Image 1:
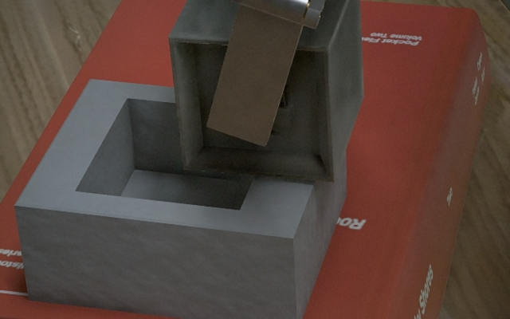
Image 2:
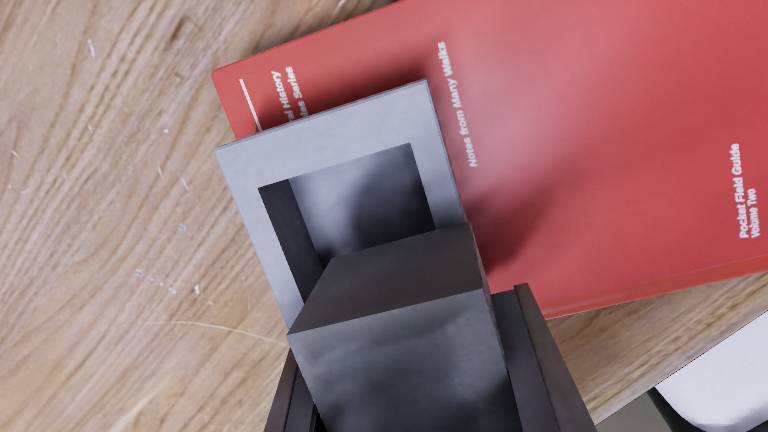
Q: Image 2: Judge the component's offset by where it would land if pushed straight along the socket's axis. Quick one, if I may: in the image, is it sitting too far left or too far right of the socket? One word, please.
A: right
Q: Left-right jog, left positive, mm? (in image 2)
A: 28.6 mm
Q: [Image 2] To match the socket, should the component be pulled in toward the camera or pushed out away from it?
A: Pulled in
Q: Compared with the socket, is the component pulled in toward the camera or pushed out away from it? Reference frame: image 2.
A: Pushed out
